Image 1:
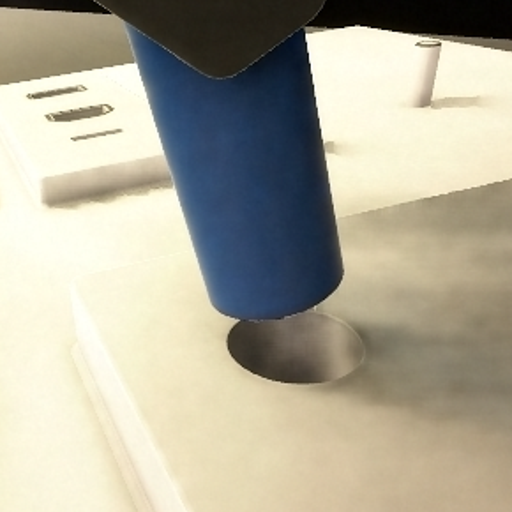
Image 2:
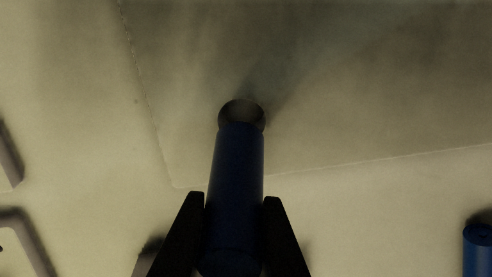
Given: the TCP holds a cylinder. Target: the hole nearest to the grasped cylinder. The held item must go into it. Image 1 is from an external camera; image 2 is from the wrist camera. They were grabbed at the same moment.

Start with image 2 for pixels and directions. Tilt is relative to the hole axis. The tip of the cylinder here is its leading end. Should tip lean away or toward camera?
away
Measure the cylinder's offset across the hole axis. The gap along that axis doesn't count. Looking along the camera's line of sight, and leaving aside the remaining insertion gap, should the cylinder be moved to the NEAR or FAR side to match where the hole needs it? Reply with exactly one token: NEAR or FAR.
NEAR
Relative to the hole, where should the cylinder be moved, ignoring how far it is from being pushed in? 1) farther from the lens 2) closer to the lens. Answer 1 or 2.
2
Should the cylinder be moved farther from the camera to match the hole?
No
